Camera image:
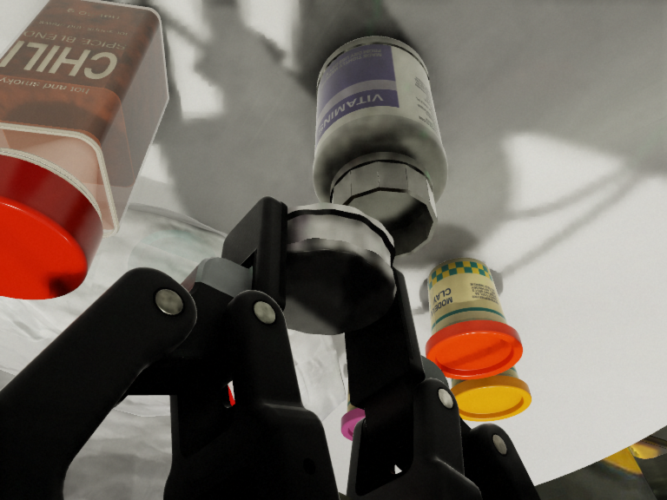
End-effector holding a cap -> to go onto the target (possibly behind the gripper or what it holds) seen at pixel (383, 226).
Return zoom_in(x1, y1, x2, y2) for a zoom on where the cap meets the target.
zoom_in(100, 30, 510, 440)
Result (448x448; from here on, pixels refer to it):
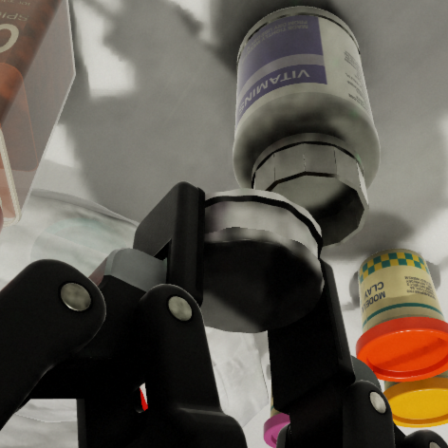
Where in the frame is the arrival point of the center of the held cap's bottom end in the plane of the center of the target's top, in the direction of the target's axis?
x=245, y=193
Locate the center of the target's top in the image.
x=310, y=214
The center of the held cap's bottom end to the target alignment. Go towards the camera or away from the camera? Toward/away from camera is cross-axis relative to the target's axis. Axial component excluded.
Away
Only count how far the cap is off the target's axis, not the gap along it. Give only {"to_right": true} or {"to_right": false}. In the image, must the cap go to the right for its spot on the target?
{"to_right": true}
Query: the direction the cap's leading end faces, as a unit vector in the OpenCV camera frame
[0.02, -0.75, 0.66]
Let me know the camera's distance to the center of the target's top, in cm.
16.7 cm
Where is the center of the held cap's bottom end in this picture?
x=244, y=244
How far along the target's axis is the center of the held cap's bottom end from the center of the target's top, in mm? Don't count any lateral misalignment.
19.0 mm
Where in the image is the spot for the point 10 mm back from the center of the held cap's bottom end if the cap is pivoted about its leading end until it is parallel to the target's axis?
x=243, y=275
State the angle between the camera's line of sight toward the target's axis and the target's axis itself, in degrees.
46°
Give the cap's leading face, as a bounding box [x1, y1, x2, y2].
[167, 188, 322, 290]
